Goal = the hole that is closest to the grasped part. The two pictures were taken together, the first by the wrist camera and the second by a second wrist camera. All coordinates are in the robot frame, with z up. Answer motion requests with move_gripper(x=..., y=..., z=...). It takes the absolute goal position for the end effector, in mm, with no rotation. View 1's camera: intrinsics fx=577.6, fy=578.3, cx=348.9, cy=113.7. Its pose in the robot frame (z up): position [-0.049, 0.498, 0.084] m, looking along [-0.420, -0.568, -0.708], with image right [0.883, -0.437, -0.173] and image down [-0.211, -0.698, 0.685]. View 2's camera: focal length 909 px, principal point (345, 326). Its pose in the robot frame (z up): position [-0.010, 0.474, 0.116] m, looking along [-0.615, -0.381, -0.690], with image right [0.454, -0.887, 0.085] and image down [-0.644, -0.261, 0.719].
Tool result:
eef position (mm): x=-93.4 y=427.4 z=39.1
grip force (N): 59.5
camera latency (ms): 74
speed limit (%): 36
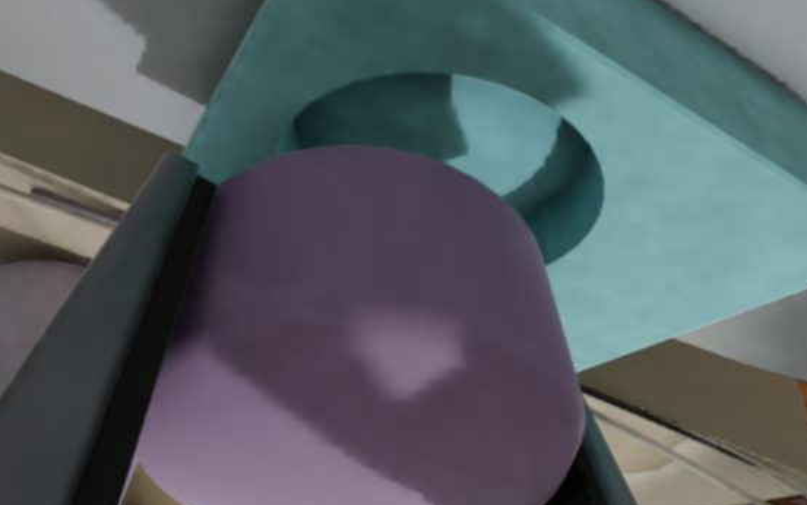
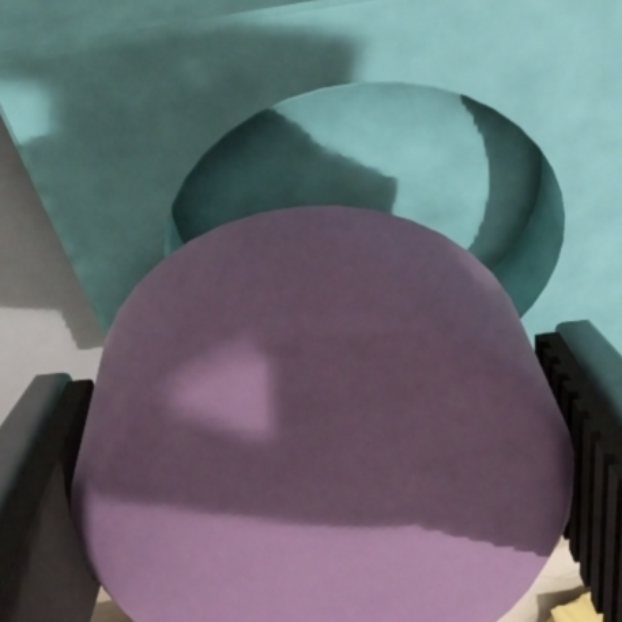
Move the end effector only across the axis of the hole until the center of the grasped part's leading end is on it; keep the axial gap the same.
move_gripper(x=-84.6, y=422.4, z=39.1)
